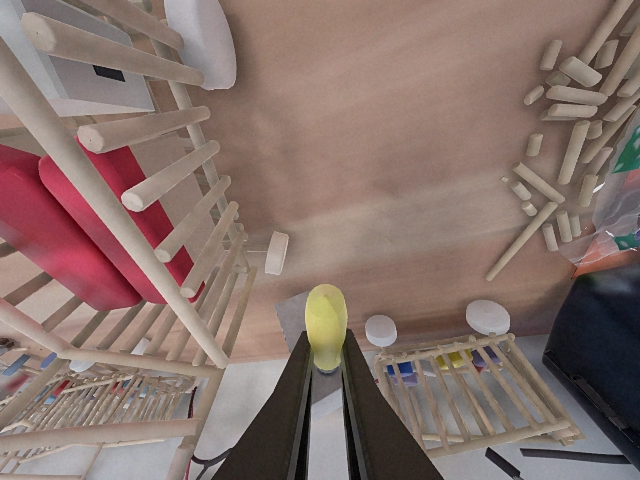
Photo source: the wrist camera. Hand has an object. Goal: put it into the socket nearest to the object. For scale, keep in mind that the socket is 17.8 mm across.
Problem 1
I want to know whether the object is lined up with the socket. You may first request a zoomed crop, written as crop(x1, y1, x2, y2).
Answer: crop(220, 300, 380, 460)
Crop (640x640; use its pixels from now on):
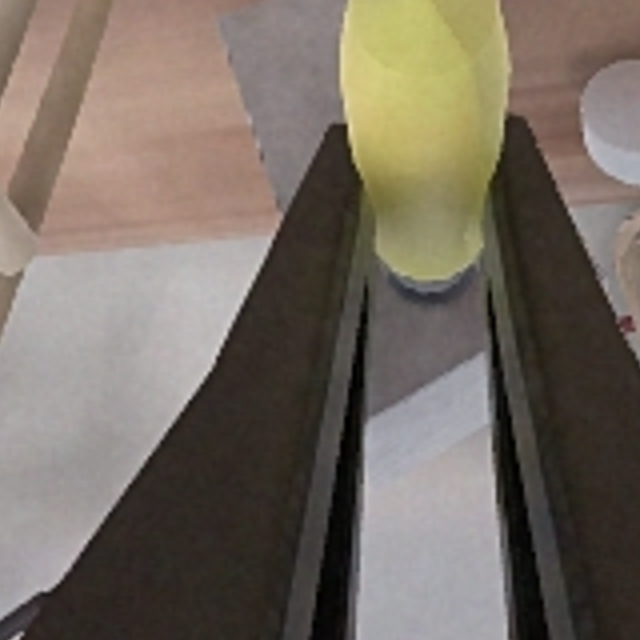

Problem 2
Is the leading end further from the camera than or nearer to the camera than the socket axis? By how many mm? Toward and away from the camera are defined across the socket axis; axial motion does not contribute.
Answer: 6 mm nearer

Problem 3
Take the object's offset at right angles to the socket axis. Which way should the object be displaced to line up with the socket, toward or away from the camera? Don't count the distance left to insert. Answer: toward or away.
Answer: away

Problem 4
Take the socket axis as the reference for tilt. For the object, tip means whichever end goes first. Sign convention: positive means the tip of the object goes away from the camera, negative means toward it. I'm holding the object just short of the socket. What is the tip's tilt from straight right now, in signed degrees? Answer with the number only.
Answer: 11
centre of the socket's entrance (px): (429, 246)
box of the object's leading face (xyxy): [383, 191, 473, 294]
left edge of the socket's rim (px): (376, 252)
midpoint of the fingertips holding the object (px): (426, 149)
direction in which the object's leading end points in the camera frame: [0.04, 0.66, 0.75]
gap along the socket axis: 18 mm
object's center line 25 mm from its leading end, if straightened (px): (421, 161)
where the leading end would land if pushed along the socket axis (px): (432, 286)
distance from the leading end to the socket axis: 6 mm
